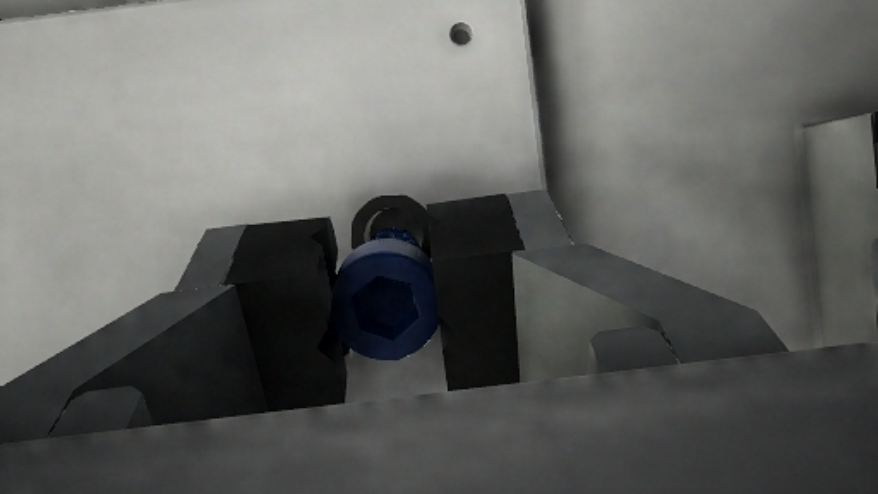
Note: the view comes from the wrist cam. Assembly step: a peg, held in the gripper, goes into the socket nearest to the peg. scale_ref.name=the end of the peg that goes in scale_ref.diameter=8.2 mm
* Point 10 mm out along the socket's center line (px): (389, 239)
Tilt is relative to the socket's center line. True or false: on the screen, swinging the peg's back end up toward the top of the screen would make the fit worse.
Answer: False
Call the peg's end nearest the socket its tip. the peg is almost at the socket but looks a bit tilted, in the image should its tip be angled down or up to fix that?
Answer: its tip should be angled down.
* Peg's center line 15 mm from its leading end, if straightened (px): (387, 261)
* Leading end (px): (393, 253)
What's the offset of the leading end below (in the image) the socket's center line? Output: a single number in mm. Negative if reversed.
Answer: 2.5
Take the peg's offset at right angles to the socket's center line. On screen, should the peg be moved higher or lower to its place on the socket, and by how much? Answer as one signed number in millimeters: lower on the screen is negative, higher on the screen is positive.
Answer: +2.5 mm
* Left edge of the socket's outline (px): (363, 236)
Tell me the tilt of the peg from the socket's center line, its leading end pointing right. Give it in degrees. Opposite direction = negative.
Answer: -1
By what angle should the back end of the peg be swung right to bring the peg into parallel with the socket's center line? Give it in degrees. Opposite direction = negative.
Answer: -1
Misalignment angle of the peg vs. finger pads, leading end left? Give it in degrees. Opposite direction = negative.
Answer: 0
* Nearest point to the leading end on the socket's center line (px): (392, 237)
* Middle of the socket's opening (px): (393, 236)
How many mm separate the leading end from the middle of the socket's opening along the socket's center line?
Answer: Hard to tell when looking along the axis: roughly 0 to 5 mm. A side view would help.
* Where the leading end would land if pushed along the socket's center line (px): (394, 253)
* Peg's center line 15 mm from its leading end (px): (389, 278)
